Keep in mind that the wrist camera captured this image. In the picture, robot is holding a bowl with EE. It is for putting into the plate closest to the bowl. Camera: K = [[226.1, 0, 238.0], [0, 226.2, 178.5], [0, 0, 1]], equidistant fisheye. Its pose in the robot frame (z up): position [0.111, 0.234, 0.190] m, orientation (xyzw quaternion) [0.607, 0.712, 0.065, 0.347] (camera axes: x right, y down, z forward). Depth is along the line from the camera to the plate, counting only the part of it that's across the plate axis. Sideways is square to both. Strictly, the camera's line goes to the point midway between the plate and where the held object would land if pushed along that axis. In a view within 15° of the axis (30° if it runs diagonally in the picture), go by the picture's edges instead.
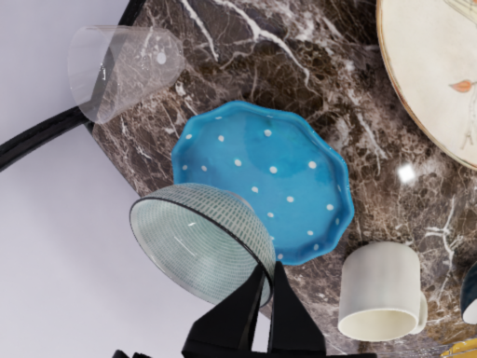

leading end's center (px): (230, 212)
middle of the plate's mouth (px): (250, 201)
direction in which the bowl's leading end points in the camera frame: [0.42, -0.52, 0.74]
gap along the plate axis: 40.1 mm
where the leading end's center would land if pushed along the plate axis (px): (249, 186)
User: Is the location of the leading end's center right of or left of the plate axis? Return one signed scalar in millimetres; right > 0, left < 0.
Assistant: -9.7
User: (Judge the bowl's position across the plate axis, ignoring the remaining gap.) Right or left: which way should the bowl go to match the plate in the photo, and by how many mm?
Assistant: Right, 9.7 mm
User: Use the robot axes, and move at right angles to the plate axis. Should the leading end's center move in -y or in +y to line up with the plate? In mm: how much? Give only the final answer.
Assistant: 2.7 mm +y
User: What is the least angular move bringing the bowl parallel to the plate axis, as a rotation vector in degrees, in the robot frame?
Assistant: [0, -1, 0]
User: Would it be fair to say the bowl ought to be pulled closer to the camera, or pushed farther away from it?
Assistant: pushed
